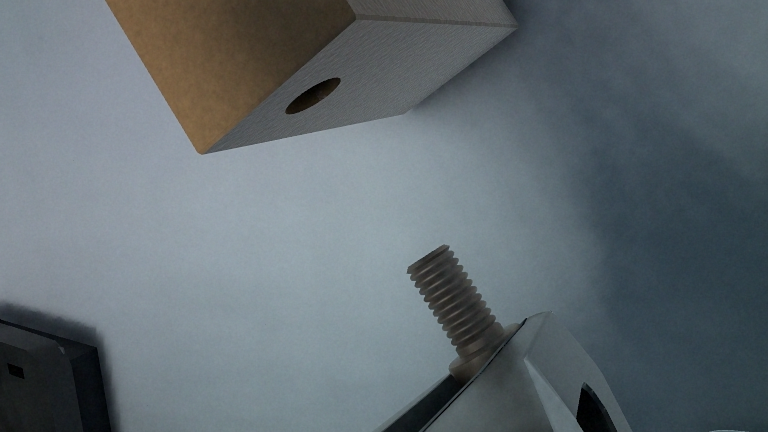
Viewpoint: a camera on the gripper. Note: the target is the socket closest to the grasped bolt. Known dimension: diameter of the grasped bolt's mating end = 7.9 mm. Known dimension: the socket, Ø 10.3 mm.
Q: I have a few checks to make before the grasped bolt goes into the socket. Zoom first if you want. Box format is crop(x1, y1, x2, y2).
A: crop(180, 32, 580, 432)
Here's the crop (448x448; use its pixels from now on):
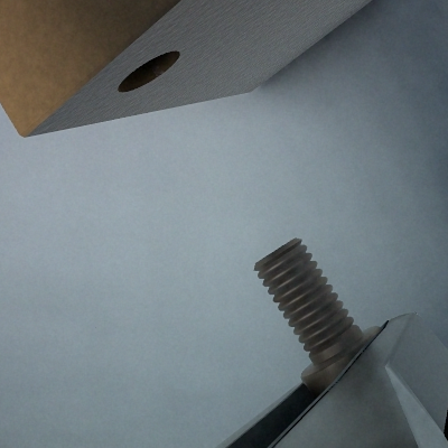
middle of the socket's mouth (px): (149, 72)
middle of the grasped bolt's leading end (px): (275, 250)
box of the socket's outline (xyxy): [117, 50, 180, 92]
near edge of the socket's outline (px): (143, 63)
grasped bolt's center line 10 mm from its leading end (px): (314, 312)
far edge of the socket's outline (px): (154, 79)
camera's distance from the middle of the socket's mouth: 12.2 cm
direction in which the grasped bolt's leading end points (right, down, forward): [-0.54, -0.84, 0.09]
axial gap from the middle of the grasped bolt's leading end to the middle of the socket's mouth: 31 mm
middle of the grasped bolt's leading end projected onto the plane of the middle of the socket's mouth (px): (156, 61)
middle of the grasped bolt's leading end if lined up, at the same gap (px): (264, 257)
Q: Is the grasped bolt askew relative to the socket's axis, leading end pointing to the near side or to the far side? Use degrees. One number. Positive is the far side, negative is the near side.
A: +1
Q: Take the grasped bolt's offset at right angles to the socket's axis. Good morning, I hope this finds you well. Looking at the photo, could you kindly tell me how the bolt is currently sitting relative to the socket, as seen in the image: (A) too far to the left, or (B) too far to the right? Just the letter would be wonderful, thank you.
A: B
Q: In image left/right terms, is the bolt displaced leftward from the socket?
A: No
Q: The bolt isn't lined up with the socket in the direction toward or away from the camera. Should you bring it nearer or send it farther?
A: Farther
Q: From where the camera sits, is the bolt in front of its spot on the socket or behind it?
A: in front
